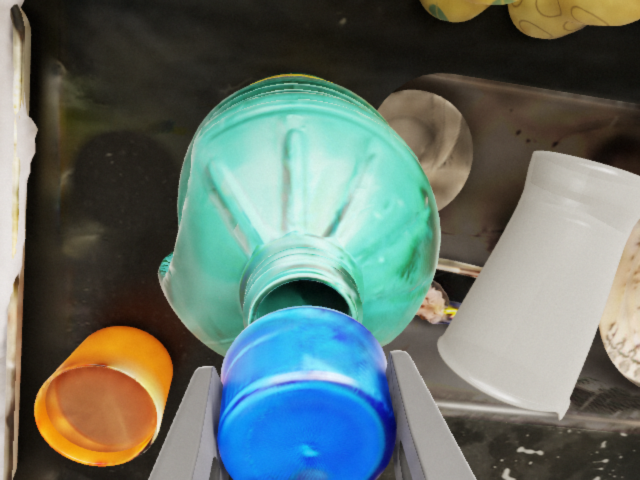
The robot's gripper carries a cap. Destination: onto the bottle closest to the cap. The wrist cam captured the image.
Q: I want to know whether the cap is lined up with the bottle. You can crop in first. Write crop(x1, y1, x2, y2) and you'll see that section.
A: crop(190, 190, 480, 480)
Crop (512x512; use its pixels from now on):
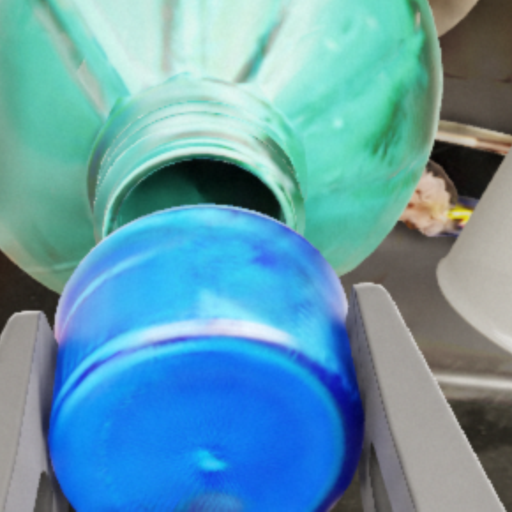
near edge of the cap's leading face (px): (195, 201)
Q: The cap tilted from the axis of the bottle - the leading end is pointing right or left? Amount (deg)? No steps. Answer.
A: 0°
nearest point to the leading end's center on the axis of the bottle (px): (205, 310)
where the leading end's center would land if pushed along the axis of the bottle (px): (198, 253)
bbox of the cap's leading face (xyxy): [57, 201, 344, 431]
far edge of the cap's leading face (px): (209, 431)
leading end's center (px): (202, 324)
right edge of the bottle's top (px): (299, 234)
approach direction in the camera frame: [-0.06, -0.32, 0.94]
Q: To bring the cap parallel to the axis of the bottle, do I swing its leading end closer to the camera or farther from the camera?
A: farther
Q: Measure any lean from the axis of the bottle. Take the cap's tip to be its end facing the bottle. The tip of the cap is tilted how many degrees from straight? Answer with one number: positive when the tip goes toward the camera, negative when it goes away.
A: +6°
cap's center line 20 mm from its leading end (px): (208, 454)
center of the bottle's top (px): (200, 240)
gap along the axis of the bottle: 17.3 mm
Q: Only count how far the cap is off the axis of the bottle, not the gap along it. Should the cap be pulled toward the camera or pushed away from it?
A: pulled
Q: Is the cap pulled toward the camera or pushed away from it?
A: pushed
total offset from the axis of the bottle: 1.9 mm
